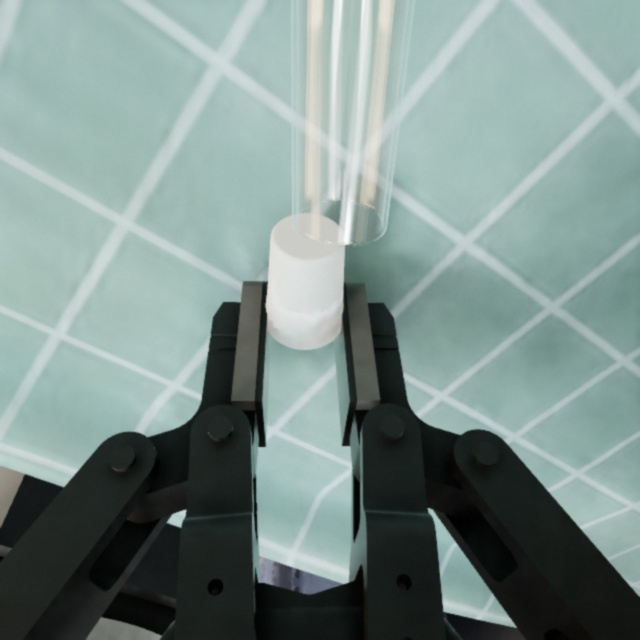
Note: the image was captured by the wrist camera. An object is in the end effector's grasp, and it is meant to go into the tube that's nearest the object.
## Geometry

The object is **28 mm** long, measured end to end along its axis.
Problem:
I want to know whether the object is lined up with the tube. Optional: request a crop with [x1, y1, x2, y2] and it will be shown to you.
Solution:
[190, 100, 440, 350]
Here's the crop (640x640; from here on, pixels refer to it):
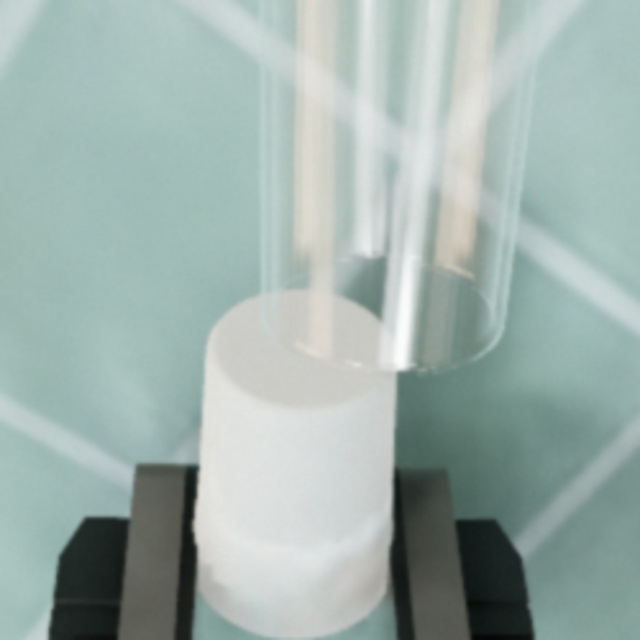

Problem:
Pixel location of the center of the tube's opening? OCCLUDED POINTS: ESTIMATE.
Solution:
x=382, y=315

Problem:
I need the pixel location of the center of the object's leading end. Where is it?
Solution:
x=302, y=346

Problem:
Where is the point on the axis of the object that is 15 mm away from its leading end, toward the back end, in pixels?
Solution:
x=296, y=471

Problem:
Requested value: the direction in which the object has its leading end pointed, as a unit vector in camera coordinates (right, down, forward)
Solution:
[0.05, -0.64, -0.77]

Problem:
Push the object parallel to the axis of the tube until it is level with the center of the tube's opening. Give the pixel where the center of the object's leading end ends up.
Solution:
x=302, y=313

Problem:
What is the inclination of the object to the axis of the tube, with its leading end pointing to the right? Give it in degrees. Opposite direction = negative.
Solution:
2

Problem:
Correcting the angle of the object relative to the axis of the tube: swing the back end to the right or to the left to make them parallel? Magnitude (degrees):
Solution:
2° right

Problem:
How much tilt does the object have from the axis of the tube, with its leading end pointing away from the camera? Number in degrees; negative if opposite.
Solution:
-11

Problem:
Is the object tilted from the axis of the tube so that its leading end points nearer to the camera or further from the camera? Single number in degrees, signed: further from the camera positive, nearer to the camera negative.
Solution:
-11
